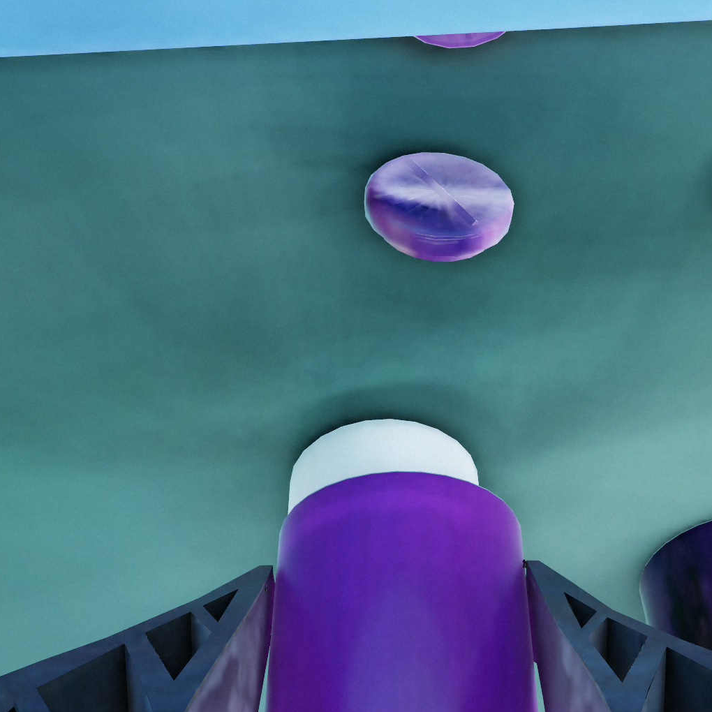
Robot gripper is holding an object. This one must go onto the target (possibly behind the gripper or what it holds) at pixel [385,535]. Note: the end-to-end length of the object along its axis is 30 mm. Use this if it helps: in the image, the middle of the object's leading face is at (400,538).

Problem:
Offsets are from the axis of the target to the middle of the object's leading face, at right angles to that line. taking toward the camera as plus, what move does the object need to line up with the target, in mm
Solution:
-3.0 mm

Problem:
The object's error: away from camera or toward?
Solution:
Toward the camera.
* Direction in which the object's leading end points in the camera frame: [-0.03, -0.71, 0.71]
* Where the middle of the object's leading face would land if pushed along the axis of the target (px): (400,518)
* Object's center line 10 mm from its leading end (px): (401,621)
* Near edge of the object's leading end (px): (399,469)

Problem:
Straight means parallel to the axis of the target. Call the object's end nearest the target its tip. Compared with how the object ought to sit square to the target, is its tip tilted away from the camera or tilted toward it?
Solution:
Toward it
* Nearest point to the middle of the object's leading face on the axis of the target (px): (386,554)
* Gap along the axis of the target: 2.7 mm
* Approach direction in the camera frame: [-0.05, -0.63, 0.77]

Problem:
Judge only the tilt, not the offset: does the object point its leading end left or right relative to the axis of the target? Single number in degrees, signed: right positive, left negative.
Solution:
1.3
